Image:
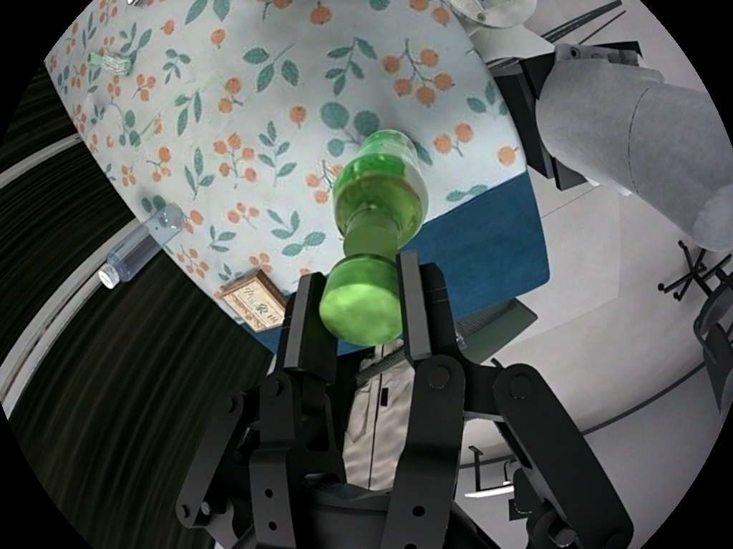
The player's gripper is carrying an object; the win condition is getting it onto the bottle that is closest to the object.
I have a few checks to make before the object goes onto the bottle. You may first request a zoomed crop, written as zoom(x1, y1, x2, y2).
zoom(300, 200, 460, 360)
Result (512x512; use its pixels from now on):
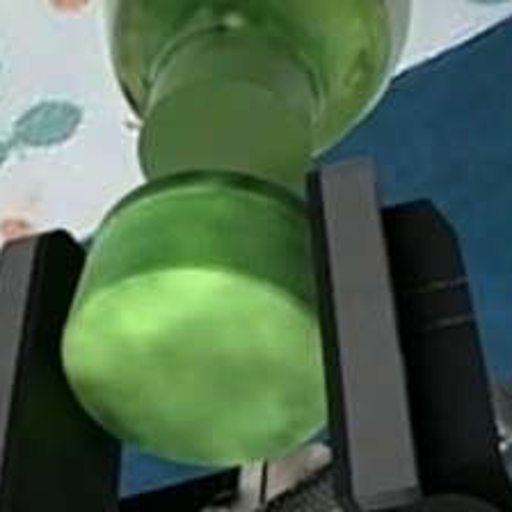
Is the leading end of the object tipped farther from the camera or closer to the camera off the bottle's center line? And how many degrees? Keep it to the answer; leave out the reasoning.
1° farther
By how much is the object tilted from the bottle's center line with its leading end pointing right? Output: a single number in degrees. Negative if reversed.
0
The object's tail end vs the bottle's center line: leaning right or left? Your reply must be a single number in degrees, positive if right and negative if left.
0
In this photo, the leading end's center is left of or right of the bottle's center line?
right
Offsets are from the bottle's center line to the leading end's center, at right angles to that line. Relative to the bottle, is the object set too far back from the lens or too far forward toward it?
Too far forward toward the lens, 0.7 mm.
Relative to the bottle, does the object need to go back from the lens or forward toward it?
Back from the lens, 0.7 mm.
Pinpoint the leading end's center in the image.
[217, 278]
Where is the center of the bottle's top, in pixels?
[223, 157]
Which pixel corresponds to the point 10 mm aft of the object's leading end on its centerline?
[208, 336]
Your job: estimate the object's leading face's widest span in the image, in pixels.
258
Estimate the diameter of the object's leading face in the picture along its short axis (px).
198
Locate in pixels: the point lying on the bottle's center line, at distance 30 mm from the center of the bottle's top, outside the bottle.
[197, 299]
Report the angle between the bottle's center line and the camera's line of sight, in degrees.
33
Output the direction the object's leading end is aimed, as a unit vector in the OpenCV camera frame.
[0.11, -0.60, 0.80]
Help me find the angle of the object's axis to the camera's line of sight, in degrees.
40
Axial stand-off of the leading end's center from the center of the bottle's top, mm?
26.5 mm
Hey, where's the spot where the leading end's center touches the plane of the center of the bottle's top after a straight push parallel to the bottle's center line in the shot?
[237, 156]
